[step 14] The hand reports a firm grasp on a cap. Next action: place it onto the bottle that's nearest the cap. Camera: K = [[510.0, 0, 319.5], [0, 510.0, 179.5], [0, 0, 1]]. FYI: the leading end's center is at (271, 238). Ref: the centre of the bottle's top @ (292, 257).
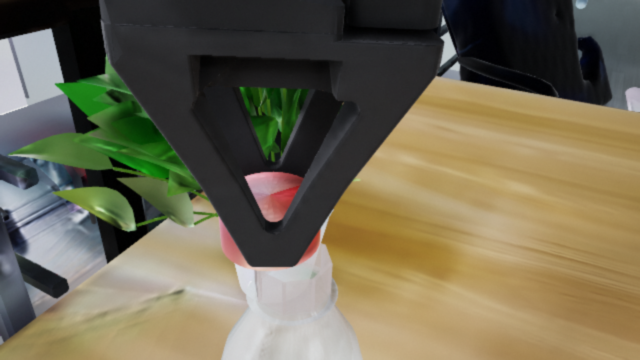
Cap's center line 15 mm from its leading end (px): (270, 200)
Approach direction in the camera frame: [-0.03, 0.86, 0.51]
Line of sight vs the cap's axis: 53°
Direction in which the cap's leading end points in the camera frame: [-0.03, 0.86, 0.51]
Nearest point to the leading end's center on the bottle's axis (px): (292, 238)
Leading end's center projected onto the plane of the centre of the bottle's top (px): (271, 258)

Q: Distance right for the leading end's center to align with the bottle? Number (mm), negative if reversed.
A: 7

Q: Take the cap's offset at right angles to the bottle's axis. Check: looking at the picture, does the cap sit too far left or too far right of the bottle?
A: Too far left
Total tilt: 0°
